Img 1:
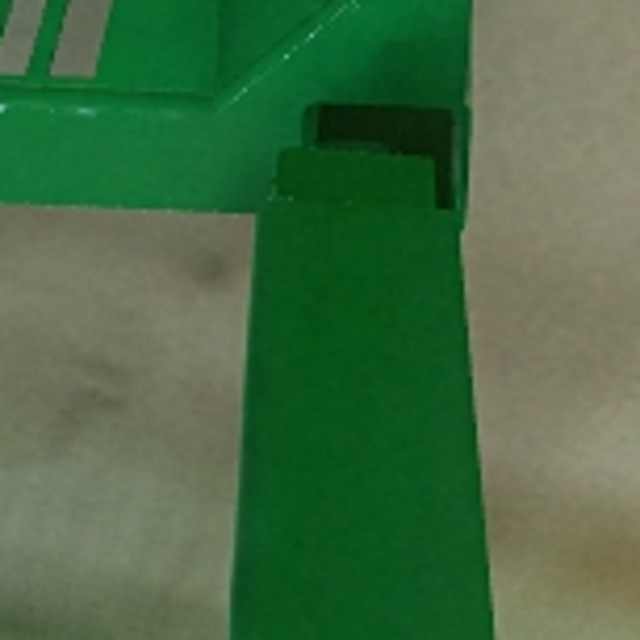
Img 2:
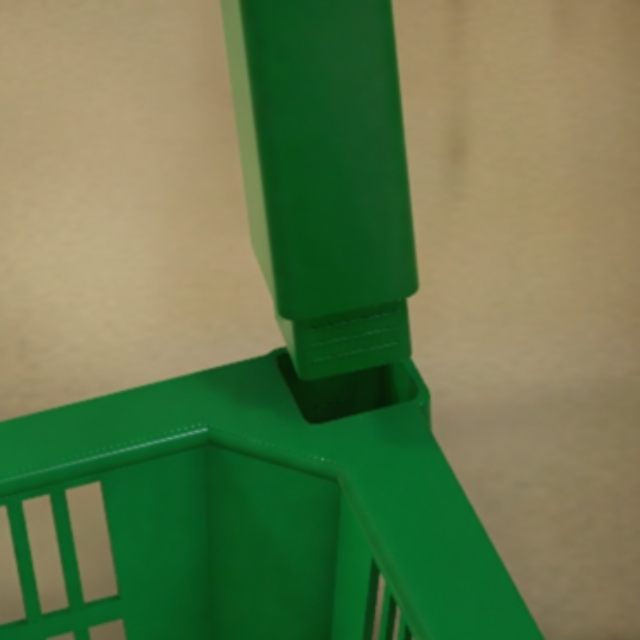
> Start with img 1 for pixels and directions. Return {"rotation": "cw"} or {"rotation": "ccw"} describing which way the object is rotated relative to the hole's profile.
{"rotation": "cw"}

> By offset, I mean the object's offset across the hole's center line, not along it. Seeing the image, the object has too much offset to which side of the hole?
The left

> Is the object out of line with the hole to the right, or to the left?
left

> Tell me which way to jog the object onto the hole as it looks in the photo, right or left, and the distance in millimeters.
Right, 2.8 millimeters

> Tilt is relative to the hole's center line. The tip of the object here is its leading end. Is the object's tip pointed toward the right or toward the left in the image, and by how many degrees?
Toward the left, 3.8°

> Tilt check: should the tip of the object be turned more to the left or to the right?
right

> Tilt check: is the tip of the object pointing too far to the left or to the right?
left
